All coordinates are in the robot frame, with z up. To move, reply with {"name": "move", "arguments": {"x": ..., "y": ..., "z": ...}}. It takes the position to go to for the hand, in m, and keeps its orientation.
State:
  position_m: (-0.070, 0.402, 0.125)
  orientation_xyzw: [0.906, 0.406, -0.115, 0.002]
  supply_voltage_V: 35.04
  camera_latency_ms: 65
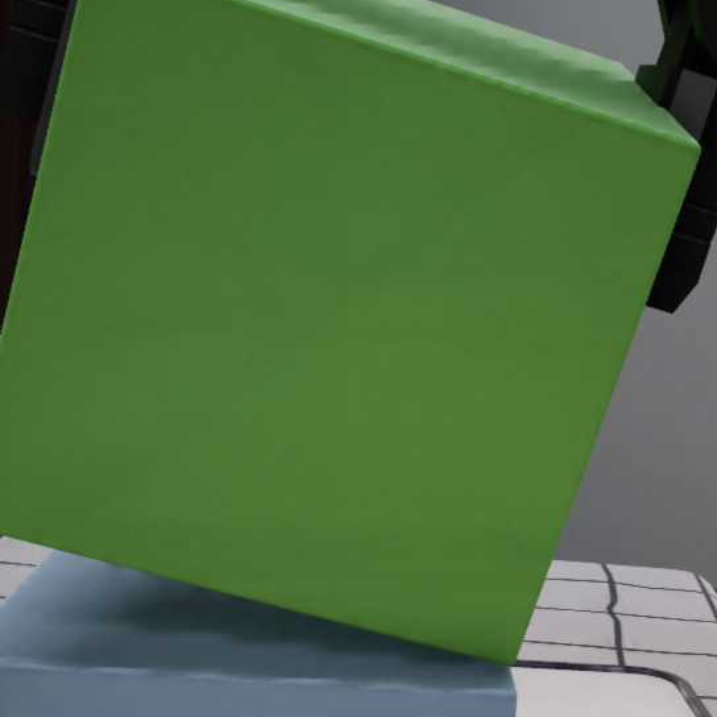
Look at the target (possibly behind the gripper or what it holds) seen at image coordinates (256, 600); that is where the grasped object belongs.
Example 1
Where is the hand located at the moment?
(-0.070, 0.402, 0.125)

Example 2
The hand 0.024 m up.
{"name": "move", "arguments": {"x": -0.070, "y": 0.402, "z": 0.149}}

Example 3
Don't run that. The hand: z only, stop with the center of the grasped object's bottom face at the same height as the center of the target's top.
{"name": "move", "arguments": {"x": -0.070, "y": 0.402, "z": 0.110}}
